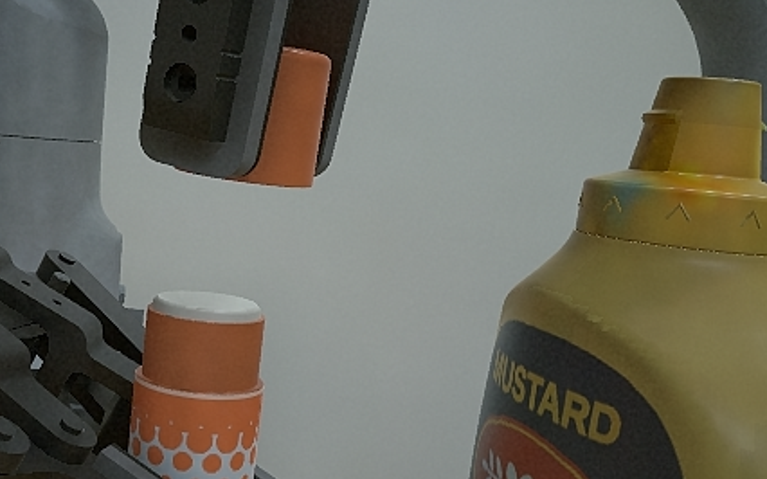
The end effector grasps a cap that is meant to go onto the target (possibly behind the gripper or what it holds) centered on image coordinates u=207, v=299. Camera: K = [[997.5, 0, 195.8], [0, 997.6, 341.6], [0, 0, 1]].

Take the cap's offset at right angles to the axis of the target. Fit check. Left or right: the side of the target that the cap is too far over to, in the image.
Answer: Right
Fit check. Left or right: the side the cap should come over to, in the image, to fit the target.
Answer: Left
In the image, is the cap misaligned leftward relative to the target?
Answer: No
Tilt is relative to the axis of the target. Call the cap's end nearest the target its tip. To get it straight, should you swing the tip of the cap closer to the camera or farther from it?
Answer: closer
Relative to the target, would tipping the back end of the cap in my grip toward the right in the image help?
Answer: No
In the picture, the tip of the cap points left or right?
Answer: left
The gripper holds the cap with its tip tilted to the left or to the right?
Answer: The tip is tilted to the left.
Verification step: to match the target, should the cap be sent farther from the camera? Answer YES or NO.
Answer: YES
